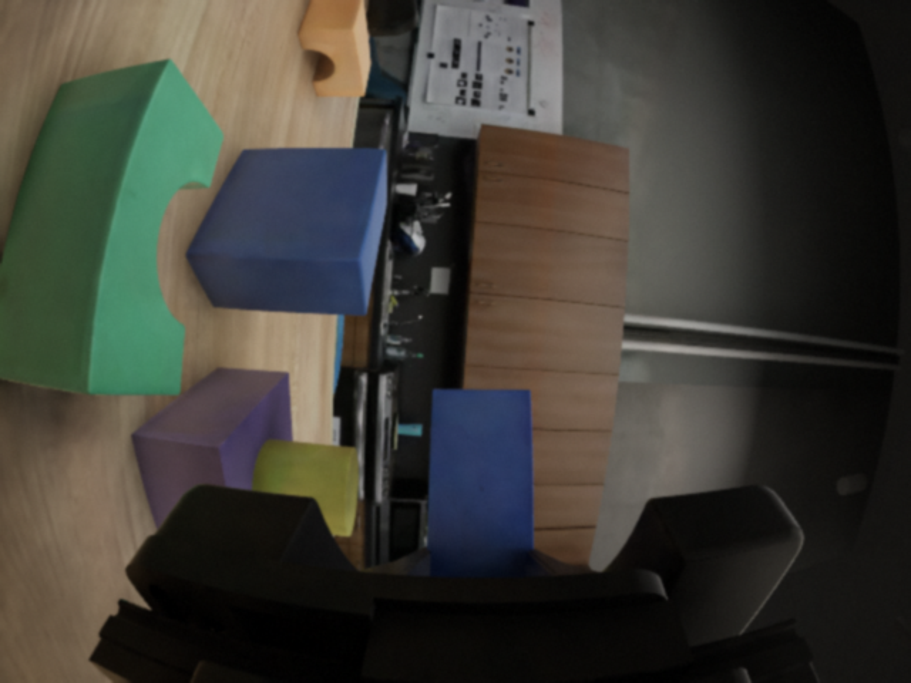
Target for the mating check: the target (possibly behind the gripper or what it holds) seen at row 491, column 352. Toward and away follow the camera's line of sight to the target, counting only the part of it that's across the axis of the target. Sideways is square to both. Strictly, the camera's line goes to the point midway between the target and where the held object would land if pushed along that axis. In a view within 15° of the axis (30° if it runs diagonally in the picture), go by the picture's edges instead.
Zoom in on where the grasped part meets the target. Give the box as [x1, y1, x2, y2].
[260, 300, 610, 650]
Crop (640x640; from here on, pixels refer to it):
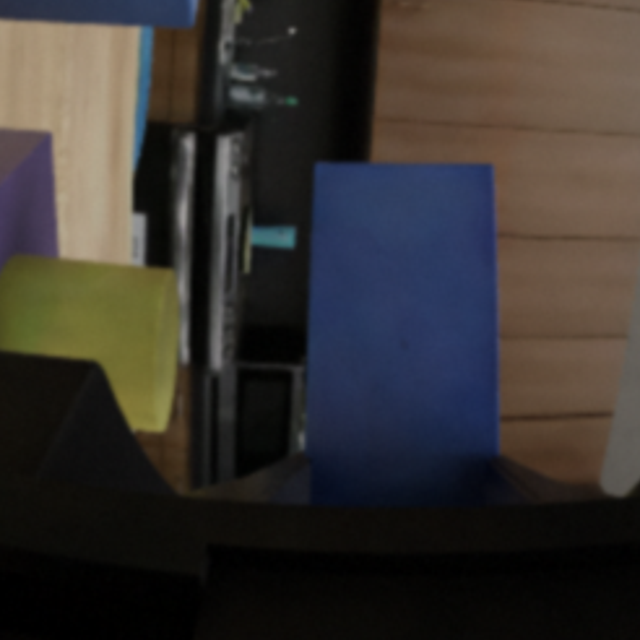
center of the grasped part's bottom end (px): (323, 359)
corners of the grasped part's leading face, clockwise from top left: (311, 158), (338, 236), (332, 497), (300, 547)
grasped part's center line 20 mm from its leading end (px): (408, 360)
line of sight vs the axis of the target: 82°
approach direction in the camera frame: [-1.00, -0.06, -0.07]
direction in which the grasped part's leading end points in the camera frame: [-1.00, 0.00, 0.05]
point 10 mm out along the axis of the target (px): (211, 353)
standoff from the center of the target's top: 35.8 mm
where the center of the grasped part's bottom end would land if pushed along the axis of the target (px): (171, 350)
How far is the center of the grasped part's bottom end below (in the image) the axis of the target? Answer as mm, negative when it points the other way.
-0.1
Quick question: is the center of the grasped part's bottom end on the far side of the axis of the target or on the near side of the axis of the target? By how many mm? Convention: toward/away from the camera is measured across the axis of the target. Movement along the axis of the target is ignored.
Unclear from this view: somewhere between 10.0 mm to the near side and 8.0 mm to the far side. A closer look or another angle would help.
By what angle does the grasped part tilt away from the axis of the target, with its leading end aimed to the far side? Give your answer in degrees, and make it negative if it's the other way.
8
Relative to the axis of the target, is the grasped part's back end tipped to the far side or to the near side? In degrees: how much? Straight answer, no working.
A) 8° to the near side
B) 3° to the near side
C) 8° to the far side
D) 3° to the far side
A
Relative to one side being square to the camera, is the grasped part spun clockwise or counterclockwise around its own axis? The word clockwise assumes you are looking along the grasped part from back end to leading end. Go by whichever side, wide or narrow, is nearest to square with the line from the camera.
clockwise
